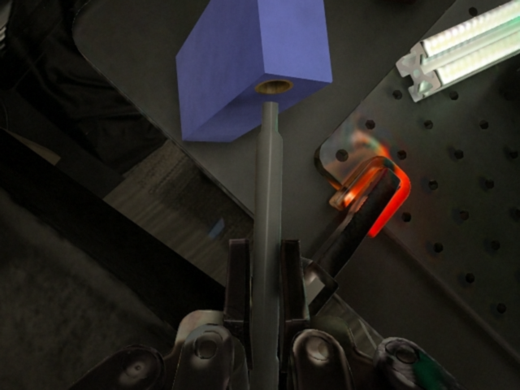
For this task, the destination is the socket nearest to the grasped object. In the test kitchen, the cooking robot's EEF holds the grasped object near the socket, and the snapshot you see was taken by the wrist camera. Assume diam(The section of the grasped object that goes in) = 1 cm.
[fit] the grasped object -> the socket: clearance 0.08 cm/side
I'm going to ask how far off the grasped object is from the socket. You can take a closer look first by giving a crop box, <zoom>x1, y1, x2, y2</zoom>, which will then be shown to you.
<zoom>190, 80, 340, 230</zoom>
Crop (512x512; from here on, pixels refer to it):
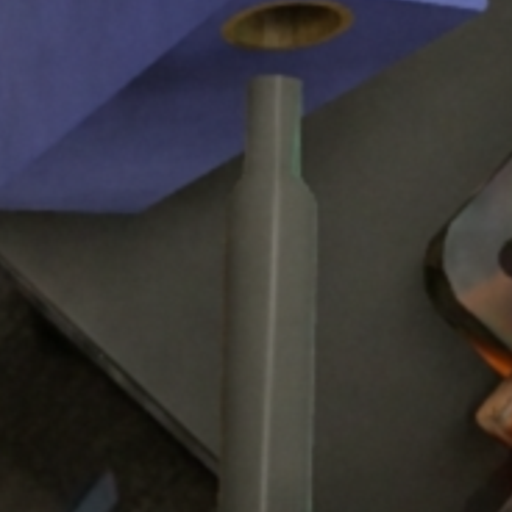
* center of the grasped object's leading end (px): (273, 82)
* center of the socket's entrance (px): (287, 26)
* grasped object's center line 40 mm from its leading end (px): (265, 450)
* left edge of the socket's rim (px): (232, 32)
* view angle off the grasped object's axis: 75.9 deg
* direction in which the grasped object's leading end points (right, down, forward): [0.02, -1.00, -0.01]
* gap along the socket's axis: 4.6 mm
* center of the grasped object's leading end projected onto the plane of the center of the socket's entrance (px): (269, 41)
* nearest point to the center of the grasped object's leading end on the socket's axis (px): (291, 68)

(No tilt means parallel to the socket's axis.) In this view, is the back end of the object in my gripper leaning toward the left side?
Yes

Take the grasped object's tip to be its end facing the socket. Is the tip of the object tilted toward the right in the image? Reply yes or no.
yes

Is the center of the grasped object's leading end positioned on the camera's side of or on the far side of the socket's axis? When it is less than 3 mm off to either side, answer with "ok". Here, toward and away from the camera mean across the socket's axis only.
far side

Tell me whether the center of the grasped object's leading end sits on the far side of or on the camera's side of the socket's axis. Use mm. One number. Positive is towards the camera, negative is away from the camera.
-3.8

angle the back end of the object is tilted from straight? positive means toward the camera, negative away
-4.4°
